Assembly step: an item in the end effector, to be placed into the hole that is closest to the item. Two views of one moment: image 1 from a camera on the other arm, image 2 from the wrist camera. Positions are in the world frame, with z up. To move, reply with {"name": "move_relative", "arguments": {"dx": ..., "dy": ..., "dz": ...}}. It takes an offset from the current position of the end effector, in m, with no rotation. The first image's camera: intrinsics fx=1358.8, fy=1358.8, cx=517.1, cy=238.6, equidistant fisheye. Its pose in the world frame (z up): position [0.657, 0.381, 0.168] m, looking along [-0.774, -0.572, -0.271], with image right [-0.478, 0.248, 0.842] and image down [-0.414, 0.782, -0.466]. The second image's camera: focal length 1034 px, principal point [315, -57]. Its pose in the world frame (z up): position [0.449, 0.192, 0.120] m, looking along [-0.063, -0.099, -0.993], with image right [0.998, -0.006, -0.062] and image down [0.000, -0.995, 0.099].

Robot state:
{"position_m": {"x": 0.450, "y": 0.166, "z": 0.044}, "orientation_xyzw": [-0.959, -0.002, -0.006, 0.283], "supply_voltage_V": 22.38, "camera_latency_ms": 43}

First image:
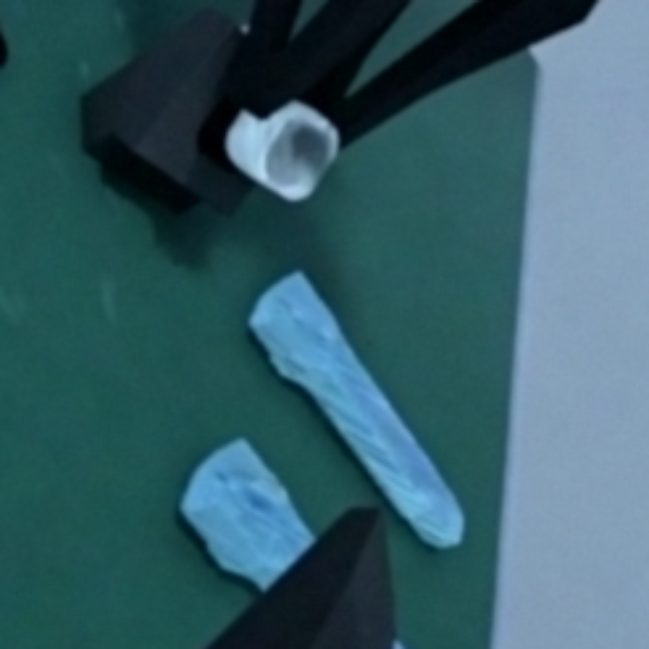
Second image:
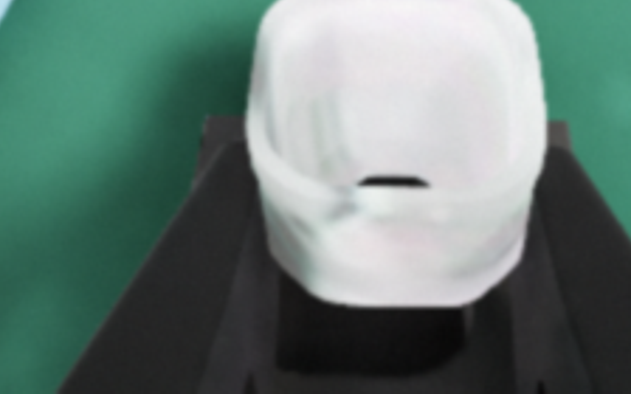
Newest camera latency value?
43 ms
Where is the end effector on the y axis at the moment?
0.166 m
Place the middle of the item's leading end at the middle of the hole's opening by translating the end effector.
{"name": "move_relative", "arguments": {"dx": -0.003, "dy": -0.008, "dz": -0.008}}
